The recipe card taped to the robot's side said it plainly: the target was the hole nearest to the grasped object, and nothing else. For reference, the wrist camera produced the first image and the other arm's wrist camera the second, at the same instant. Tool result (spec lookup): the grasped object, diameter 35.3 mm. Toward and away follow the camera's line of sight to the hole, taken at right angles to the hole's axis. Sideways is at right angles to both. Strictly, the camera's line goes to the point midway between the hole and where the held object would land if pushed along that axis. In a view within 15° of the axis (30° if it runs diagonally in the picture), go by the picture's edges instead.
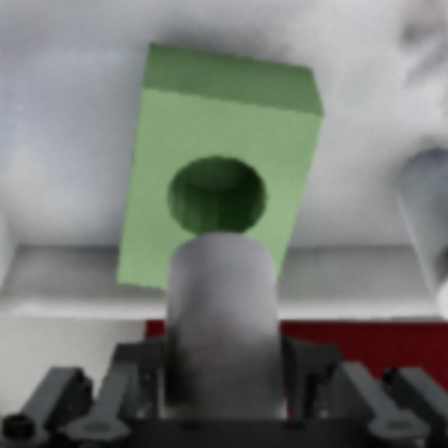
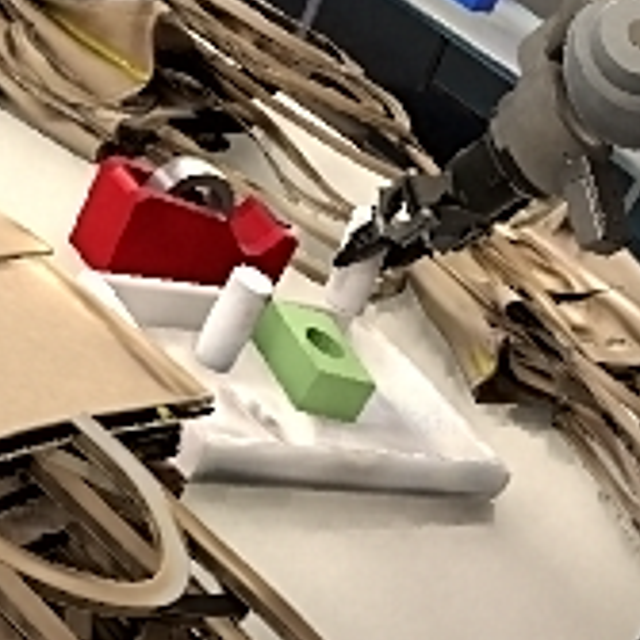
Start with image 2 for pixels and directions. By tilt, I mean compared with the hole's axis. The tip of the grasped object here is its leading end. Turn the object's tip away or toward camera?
away
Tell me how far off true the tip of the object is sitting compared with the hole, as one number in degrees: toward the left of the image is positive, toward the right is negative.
-7.9°
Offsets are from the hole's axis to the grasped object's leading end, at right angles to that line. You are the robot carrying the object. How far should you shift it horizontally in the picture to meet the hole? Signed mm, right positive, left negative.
+2.5 mm
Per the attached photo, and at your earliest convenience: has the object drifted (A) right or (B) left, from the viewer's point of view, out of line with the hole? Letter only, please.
B
